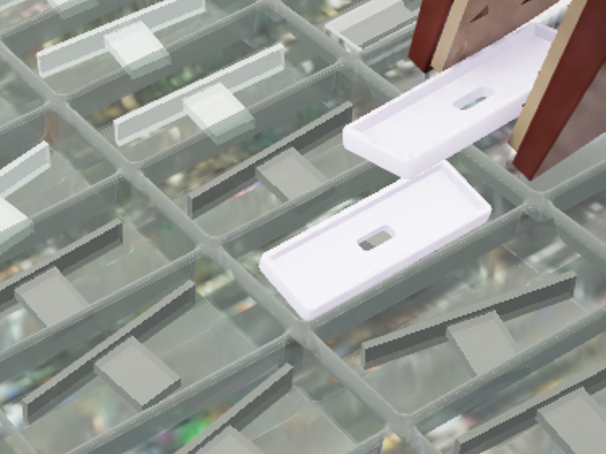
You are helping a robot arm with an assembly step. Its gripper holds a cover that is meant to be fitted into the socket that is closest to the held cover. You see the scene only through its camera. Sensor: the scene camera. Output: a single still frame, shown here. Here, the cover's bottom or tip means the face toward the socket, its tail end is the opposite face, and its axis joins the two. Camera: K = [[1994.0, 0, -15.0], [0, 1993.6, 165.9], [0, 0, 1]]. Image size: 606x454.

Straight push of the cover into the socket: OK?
No. Tilt the cover's tail end 7° toward the camera, pivoting on its bottom. Twist it 7° clockwise, as seen from its tail end. Then slide it straight in.
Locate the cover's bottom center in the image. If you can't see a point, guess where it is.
(473, 108)
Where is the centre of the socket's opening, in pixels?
(472, 305)
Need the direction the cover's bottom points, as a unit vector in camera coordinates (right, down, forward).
[0.15, 0.83, 0.54]
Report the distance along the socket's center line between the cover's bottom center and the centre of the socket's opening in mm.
36.5 mm
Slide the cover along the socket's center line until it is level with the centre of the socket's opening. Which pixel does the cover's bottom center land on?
(475, 307)
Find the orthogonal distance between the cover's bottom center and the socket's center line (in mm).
0.5 mm
